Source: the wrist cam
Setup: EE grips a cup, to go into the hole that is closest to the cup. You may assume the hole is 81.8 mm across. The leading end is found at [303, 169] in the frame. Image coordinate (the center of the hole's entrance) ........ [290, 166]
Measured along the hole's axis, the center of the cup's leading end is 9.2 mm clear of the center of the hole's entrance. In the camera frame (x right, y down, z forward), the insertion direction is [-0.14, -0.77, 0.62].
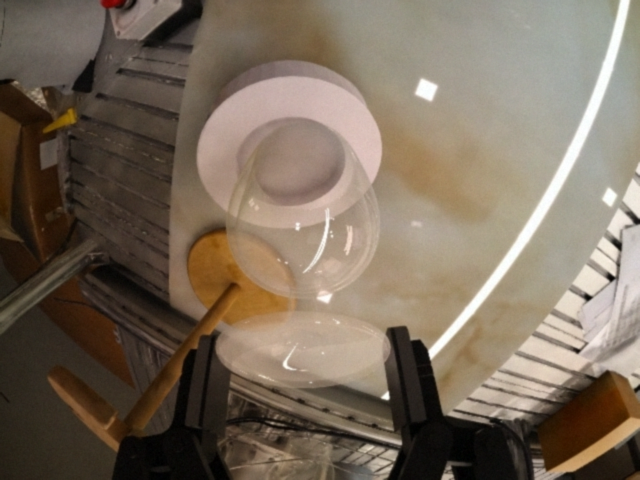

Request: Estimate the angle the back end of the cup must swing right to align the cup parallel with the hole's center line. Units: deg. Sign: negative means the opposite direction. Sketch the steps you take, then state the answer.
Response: Leading end at [303, 169]
50 mm back along its center line: [303, 212]
If it were straight, that would be at [312, 220]
The difference has a component of 8.0 px left
At about 1.73 px/mm, that's 8.0 / 1.73 = 4.6 mm
Its back end leans asin(4.6 / 50) = 5° that way, so its leading end points right
So: 5

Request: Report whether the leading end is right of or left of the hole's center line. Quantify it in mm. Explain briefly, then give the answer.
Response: Leading end at [303, 169], hole at [290, 166]
Gap along the axis ≈ 9.2 mm
Pushed straight in, it lands at [302, 161]
Its miss has a component of 12.5 px right
Scale that way ≈ 1.37 px/mm
Offset = 12.5 / 1.37 = 9.1 mm
So: 9.1 mm right

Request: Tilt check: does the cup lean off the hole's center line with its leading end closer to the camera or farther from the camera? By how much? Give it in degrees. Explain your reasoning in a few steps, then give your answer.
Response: If it were straight, the cup would be seen about 37° from end-on
It's seen about 29° from end-on
Its back end leans 37 - 29 = 8° closer to the camera, so its leading end points farther from the camera
So: 8° farther

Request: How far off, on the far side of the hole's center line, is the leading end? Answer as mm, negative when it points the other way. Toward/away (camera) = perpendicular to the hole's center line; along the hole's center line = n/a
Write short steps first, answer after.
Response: Leading end at [303, 169], hole at [290, 166]
Gap along the axis ≈ 9.2 mm
Pushed straight in, it lands at [302, 161]
Its miss has a component of 2.8 px closer to the camera
Scale that way ≈ 1.09 px/mm
Offset = 2.8 / 1.09 = 2.6 mm
So: -2.6

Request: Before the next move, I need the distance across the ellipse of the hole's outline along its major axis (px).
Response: 111

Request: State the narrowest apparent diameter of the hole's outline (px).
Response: 89

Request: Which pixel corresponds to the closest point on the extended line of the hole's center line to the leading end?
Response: [291, 174]
